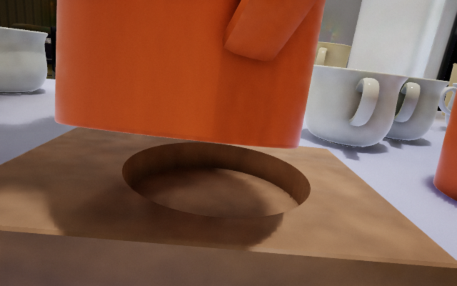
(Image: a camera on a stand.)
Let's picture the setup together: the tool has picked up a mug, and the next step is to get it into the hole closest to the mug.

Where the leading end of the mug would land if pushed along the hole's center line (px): (180, 189)
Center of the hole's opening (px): (218, 169)
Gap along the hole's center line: 18.1 mm
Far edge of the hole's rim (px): (217, 143)
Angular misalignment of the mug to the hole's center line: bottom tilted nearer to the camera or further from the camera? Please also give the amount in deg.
Nearer, 14.3°
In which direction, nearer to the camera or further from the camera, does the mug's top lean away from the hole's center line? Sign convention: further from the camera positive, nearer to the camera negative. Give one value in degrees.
14.3
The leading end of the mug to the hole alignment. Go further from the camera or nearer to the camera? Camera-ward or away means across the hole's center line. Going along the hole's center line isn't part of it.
Further
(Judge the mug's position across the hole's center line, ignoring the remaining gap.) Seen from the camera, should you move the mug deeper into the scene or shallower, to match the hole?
Deeper
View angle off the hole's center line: 68.5°
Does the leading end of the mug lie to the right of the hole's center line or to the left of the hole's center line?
Left
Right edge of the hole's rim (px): (306, 177)
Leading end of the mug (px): (184, 135)
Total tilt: 14.3°
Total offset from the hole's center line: 24.2 mm
